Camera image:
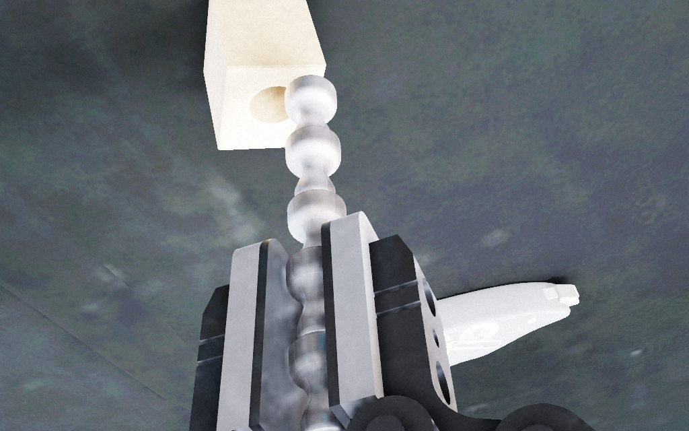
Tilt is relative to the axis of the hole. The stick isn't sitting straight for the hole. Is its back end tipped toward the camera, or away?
Toward

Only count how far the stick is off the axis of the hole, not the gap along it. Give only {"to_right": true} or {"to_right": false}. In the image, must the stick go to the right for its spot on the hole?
{"to_right": false}

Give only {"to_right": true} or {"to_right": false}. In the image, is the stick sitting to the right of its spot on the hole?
{"to_right": true}

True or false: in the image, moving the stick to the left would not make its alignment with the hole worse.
True

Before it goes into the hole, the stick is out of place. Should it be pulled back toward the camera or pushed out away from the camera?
Pushed out

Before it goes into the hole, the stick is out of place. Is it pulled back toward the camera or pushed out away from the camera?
Pulled back

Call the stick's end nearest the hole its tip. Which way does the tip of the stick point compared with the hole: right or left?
Right
